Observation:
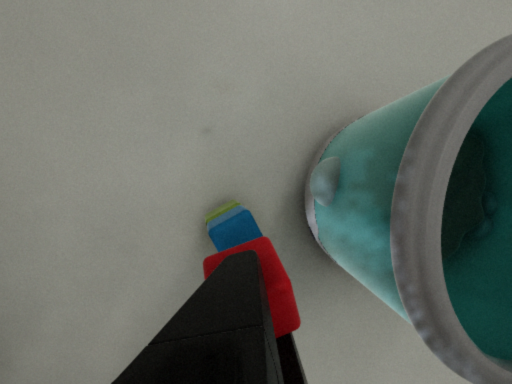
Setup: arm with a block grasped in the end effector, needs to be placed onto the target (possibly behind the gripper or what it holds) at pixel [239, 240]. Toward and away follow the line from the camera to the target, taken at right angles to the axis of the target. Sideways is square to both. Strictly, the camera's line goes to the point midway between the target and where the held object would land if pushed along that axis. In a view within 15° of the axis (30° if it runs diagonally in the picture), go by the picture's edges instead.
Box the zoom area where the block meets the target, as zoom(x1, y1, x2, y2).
zoom(160, 170, 310, 320)
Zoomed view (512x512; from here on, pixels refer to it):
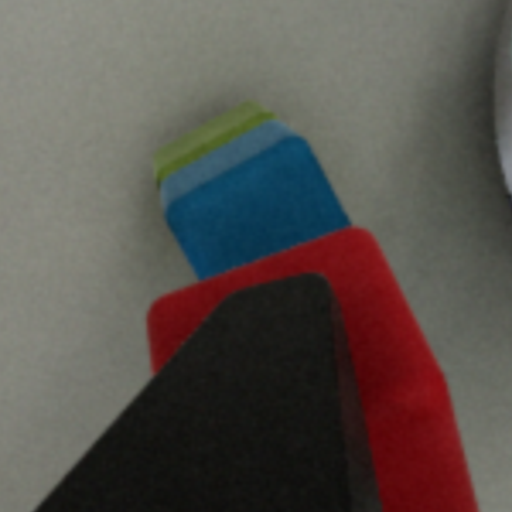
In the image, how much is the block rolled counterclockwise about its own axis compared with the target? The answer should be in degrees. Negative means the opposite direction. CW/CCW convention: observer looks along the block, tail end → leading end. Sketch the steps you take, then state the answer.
Across its leading end, its midline runs from [176, 369] to [384, 290]
Matched to the target, that would run from [182, 379] to [380, 279]
So it's rolled about 8° clockwise
=> -8
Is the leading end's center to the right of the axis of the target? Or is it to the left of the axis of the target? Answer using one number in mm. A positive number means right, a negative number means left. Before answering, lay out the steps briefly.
Leading end at [282, 329], target at [271, 242]
Gap along the axis ≈ 38.2 mm
Pushed straight on, it lands at [241, 244]
Its miss has a component of 28.2 px left
Scale that way ≈ 6.37 px/mm
Offset = 28.2 / 6.37 = 4.4 mm
=> -4.4
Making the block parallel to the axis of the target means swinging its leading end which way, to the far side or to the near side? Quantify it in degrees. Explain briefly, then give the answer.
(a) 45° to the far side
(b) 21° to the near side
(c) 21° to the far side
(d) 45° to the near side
Leading end at [282, 329]
10 mm back along its center line: [301, 393]
If it were straight, that would be at [298, 362]
The difference has a component of 31.7 px to the far side
At about 8.78 px/mm, that's 31.7 / 8.78 = 3.6 mm
Its tail end leans asin(3.6 / 10) = 21° that way, so its leading end points to the near side
=> c
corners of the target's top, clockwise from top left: [164, 214], [303, 136], [373, 268], [240, 348]
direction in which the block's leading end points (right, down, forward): [-0.25, -0.45, 0.86]
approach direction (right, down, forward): [-0.22, -0.07, 0.97]
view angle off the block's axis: 44°
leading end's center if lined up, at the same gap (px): [323, 324]
